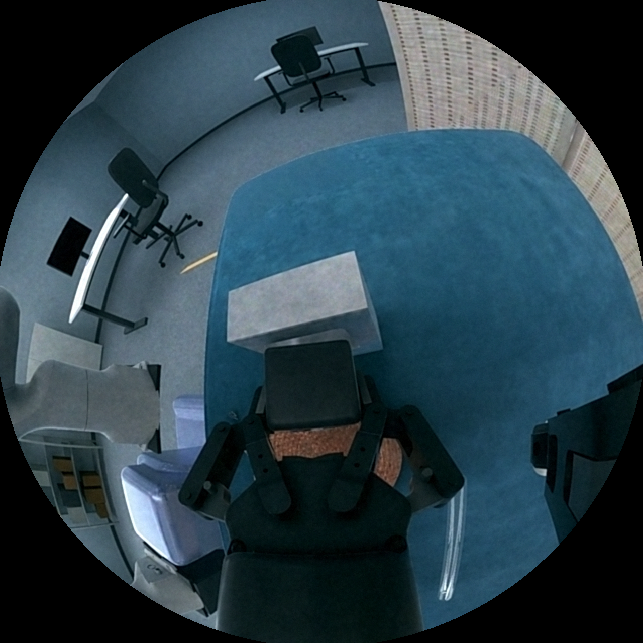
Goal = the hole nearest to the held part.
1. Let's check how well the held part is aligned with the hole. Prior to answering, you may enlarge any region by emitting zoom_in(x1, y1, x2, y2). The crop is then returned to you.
zoom_in(220, 290, 400, 470)
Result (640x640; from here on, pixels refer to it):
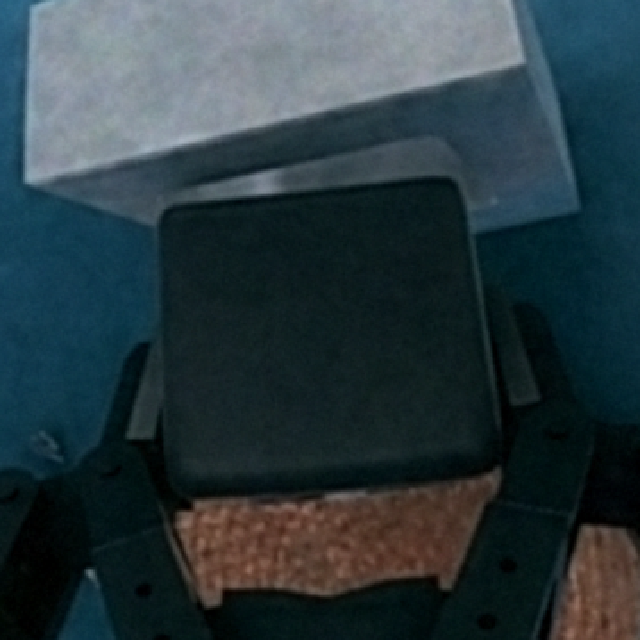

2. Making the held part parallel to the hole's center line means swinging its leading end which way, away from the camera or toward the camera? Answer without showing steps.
toward

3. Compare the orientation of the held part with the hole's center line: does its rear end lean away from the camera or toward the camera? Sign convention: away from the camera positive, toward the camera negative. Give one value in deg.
-7

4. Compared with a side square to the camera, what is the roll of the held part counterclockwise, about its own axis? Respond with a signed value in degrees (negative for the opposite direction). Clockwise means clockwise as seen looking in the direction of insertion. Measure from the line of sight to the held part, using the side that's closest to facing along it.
5

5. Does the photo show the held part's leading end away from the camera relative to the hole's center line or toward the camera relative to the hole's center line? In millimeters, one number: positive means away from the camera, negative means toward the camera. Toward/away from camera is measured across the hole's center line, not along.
0

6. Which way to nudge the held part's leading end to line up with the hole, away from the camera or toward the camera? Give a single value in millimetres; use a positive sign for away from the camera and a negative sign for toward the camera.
0

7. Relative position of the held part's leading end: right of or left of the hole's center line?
left

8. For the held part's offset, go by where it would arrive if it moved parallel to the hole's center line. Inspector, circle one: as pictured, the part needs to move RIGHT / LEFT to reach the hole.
Right

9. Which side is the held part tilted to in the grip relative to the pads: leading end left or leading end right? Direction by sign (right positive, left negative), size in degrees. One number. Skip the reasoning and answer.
-1

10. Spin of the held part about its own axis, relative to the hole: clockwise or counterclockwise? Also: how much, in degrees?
clockwise, 16°

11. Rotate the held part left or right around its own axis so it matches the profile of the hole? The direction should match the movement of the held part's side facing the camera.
left

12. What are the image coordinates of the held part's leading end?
(322,234)

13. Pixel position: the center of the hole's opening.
(344,202)

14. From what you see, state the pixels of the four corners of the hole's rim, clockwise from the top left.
(143,196), (437,132), (501,204), (285,246)

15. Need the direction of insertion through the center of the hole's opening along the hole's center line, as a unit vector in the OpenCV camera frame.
[-0.12, -0.93, 0.34]

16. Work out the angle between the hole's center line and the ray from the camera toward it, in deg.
76°

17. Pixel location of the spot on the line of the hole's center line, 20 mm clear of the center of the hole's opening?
(355,292)

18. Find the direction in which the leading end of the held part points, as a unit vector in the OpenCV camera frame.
[-0.12, -0.89, 0.45]

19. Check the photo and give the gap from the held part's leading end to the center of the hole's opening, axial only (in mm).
6 mm

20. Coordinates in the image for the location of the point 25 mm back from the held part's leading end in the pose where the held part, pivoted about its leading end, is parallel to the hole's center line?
(336,348)
